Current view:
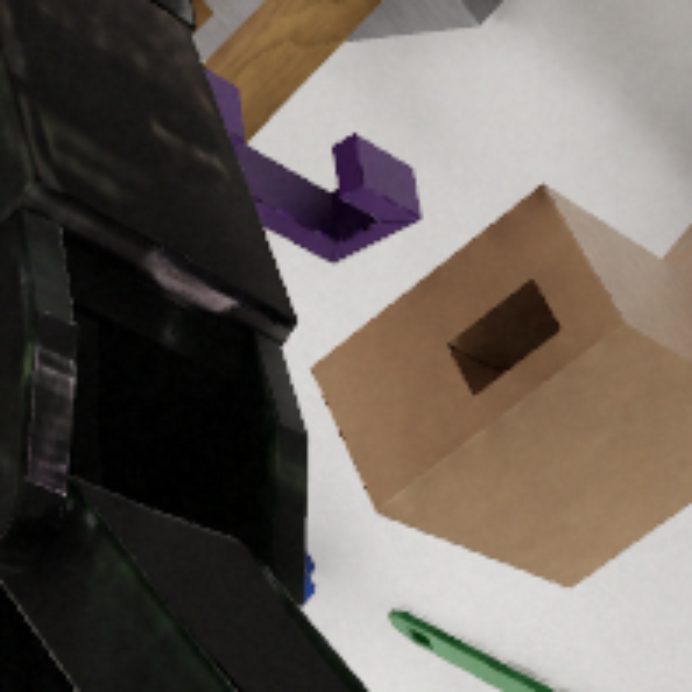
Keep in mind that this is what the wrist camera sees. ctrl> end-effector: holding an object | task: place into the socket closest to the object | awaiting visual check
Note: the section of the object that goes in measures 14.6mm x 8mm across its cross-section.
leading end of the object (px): [373, 217]
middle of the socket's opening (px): [503, 337]
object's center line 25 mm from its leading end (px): [247, 145]
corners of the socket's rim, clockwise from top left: [446, 344], [532, 277], [562, 329], [473, 397]
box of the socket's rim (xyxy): [446, 277, 562, 397]
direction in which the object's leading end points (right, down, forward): [0.67, 0.39, 0.63]
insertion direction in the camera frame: [0.63, 0.36, 0.69]
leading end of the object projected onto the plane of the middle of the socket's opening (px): [514, 296]
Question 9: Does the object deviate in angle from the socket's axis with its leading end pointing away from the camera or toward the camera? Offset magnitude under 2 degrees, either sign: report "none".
toward
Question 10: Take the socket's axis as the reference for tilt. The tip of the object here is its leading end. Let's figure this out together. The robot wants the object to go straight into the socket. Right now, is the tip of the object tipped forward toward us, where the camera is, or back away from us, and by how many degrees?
Forward toward us, 4 degrees.
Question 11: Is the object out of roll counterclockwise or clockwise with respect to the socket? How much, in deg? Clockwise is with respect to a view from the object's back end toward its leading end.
clockwise, 15 degrees
